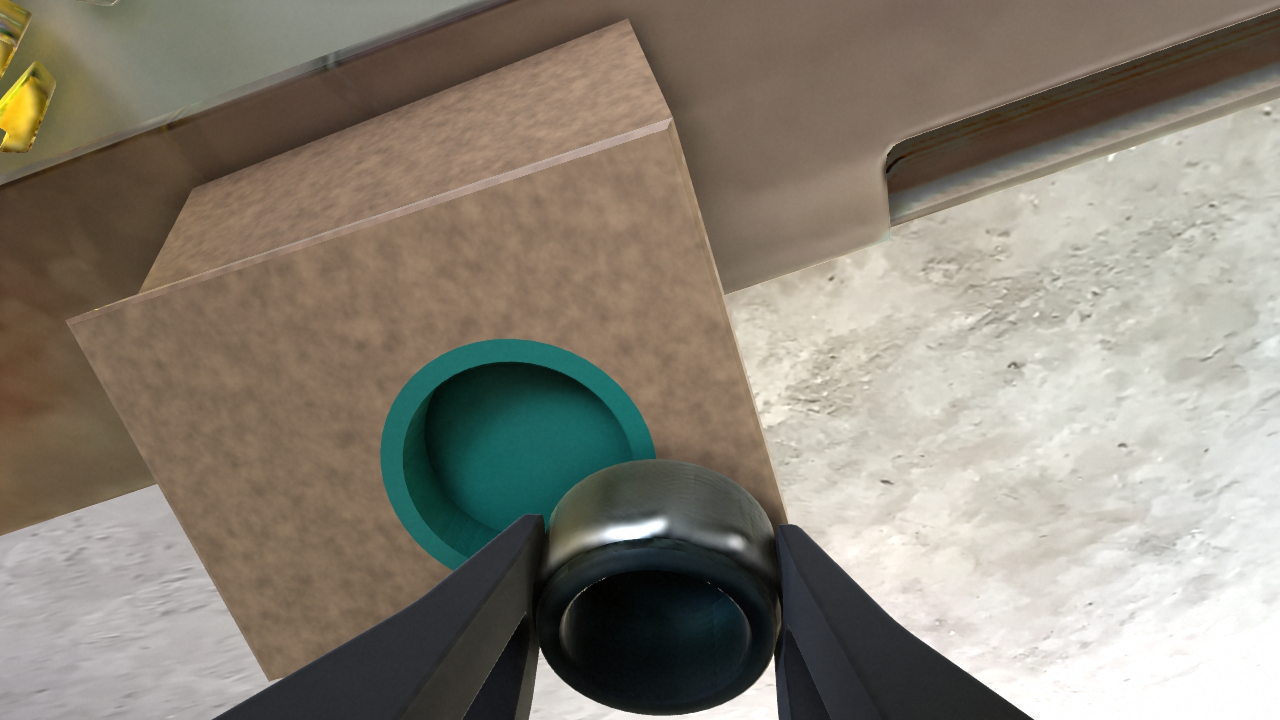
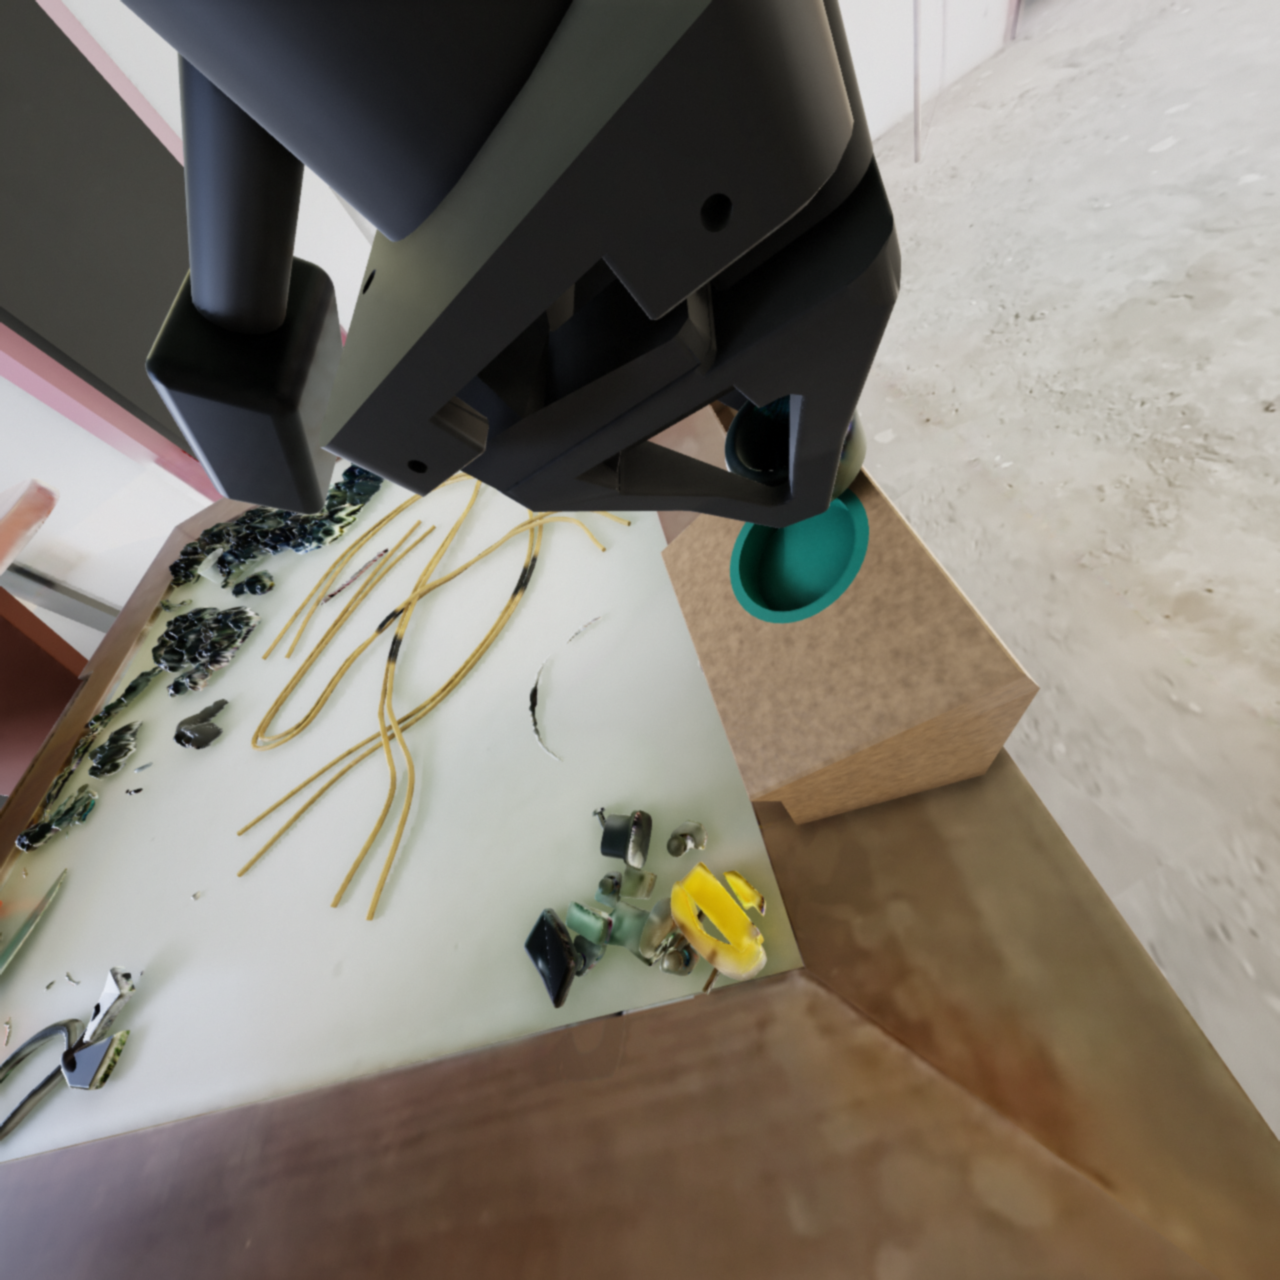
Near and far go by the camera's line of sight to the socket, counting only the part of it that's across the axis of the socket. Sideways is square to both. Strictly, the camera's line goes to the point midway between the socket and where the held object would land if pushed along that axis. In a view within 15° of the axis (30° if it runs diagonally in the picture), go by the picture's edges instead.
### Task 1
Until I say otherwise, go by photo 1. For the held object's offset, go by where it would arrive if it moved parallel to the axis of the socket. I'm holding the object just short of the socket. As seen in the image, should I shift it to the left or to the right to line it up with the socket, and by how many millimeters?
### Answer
To the left, 24.3 mm
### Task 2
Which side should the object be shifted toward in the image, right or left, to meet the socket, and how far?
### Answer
Left, 24.3 mm
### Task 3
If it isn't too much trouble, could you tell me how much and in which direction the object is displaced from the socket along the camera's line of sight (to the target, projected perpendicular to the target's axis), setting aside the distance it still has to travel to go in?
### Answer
4.2 mm away from the camera
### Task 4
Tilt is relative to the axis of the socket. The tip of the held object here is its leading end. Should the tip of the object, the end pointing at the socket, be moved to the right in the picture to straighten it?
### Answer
Yes
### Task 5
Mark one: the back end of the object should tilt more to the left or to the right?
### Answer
left
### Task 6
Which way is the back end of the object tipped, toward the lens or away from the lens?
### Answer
Away from the lens
